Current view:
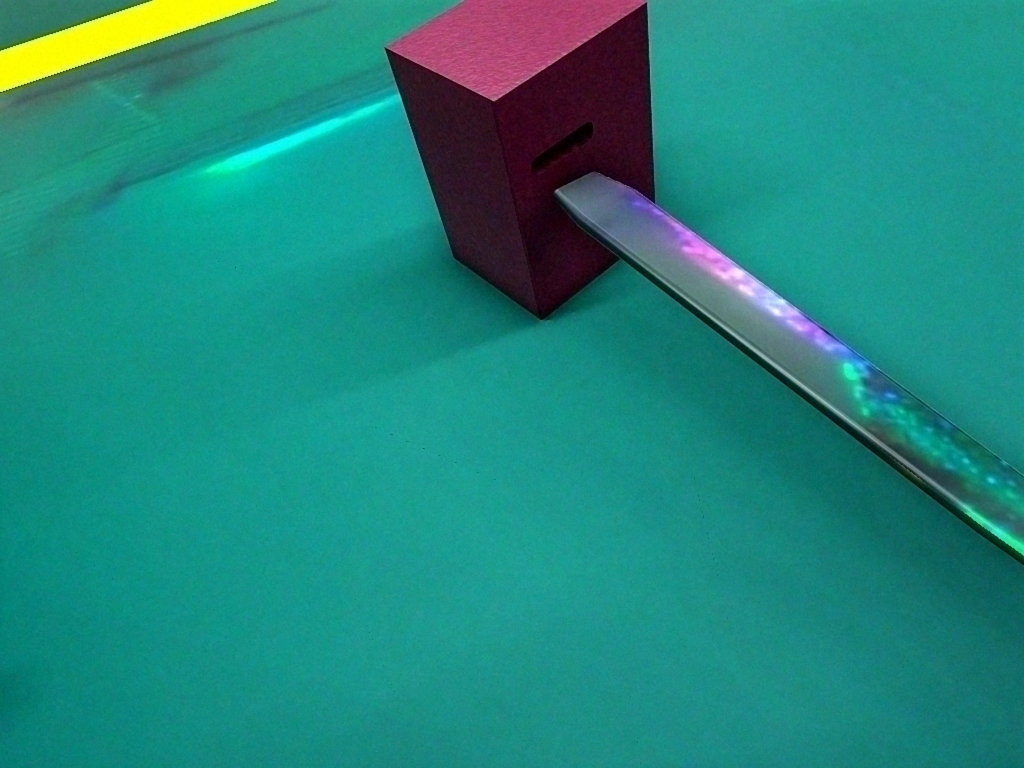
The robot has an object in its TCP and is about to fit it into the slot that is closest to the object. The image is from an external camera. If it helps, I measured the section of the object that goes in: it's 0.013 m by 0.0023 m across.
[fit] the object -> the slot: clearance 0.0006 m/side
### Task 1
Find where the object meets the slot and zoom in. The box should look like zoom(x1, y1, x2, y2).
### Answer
zoom(430, 10, 810, 390)
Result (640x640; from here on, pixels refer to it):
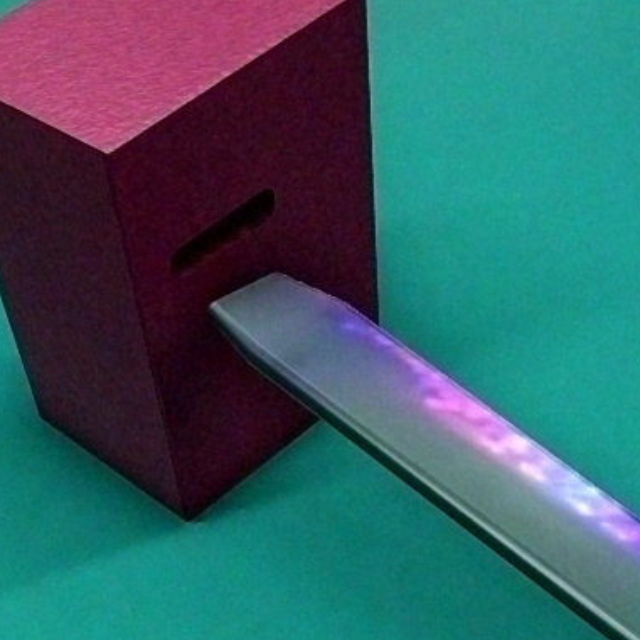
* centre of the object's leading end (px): [243, 293]
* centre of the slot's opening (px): [223, 234]
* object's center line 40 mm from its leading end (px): [547, 521]
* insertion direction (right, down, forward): [-0.64, -0.52, 0.56]
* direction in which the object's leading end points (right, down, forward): [-0.62, -0.62, 0.48]
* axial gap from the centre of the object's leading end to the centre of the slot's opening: 2.8 mm
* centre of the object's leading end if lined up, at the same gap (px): [242, 244]
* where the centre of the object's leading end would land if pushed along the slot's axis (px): [225, 283]

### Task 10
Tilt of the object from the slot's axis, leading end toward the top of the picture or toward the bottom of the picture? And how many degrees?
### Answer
up, 7 degrees

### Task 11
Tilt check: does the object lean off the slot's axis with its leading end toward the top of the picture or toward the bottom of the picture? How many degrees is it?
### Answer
up, 7 degrees

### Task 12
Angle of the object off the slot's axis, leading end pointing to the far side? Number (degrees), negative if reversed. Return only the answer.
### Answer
-3

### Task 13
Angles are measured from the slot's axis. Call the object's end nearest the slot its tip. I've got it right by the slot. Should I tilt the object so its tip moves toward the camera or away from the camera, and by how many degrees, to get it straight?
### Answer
Tip away from the camera, 3°

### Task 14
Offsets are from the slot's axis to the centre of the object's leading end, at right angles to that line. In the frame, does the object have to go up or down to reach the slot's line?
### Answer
It has to go up in the frame.

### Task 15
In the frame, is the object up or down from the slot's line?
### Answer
It's down from the line in the frame.

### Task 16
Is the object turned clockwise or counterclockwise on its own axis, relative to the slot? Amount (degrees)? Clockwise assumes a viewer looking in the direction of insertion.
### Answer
clockwise, 9 degrees

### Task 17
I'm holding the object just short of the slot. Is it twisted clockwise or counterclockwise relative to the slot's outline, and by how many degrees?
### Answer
Clockwise, 9 degrees.

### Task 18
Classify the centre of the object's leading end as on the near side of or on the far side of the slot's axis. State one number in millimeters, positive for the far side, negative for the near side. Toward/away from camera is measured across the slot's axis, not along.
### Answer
3.7
